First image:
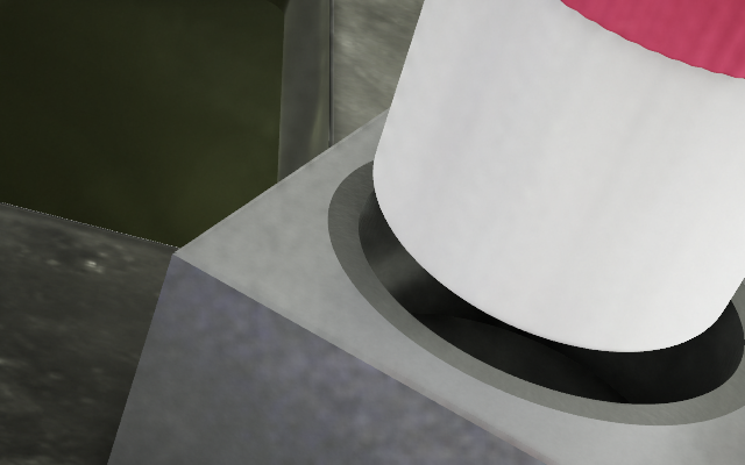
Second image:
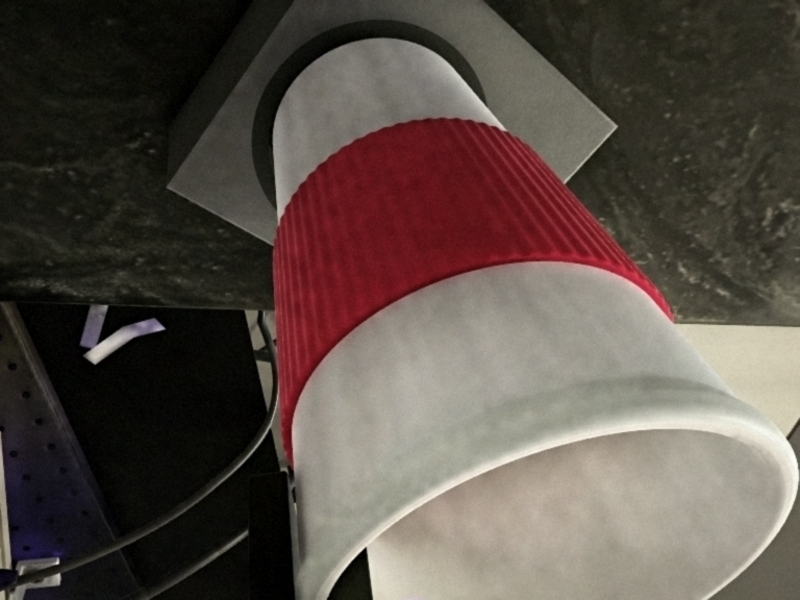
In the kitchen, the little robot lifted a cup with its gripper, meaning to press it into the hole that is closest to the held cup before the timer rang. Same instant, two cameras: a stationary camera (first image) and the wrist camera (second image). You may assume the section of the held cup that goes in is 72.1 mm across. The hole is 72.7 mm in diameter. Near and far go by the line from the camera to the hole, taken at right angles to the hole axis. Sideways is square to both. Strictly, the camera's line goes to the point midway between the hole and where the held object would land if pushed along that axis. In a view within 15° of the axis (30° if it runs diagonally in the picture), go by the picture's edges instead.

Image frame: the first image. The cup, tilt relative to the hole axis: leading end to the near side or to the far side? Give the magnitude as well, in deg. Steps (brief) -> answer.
If it were straight, the cup would be seen about 62° from end-on
It's seen about 57° from end-on
Its back end leans 62 - 57 = 5° to the near side, so its leading end points to the far side
=> far side, 5 degrees

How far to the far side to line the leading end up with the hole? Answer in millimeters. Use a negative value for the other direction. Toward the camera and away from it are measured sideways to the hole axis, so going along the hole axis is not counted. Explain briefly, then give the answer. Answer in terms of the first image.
The first image: leading end at (550, 226), hole at (552, 277)
The second image: leading end at (374, 136), hole at (374, 144)
Let g be the gap along the axis, d the offset away from the first image's camera, and s the offset to the right in the first image
s ≈ -3.8 mm
In the first image it looks 8.3 mm out along the axis: 0.87 g + 0.48 d = 8.3
In the second image it looks -2.4 mm out along the axis: 0.44 g - 0.57 d + 0.7 s = -2.4
Solving: g = 6.9 mm, d = 4.8 mm
=> -4.8

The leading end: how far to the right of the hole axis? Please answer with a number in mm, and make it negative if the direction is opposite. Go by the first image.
-3.8

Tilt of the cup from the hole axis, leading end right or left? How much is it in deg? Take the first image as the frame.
left, 2 degrees
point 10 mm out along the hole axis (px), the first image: (571, 231)
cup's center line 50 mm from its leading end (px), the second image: (409, 221)
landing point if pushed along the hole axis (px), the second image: (370, 128)
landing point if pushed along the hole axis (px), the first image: (538, 257)
